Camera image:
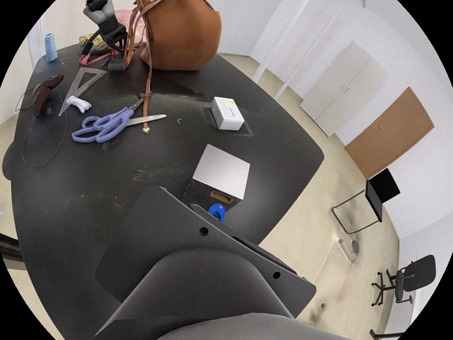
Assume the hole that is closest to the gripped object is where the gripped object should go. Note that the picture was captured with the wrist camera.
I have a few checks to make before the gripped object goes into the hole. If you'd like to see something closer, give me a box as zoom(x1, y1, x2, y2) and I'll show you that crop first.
zoom(190, 150, 290, 250)
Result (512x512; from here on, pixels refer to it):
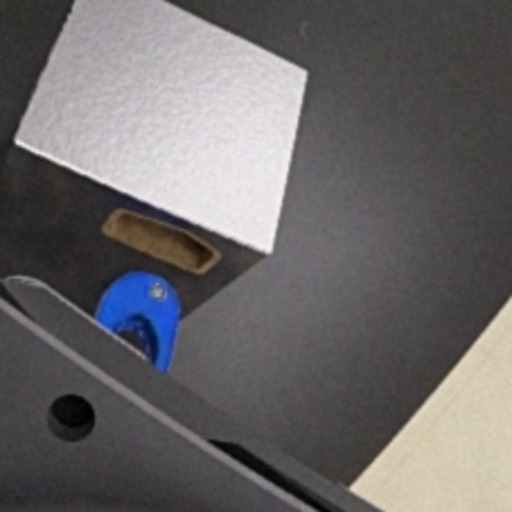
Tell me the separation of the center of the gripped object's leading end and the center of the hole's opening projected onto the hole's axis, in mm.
10.6 mm
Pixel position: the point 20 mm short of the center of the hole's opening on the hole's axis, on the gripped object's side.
[140, 317]
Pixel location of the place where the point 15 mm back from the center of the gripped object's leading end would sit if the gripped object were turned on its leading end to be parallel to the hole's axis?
[133, 339]
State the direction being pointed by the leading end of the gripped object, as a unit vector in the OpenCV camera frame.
[0.23, -0.72, 0.66]
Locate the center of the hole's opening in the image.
[163, 241]
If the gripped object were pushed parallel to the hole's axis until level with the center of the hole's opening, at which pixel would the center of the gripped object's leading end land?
[162, 240]
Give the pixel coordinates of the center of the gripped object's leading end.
[150, 280]
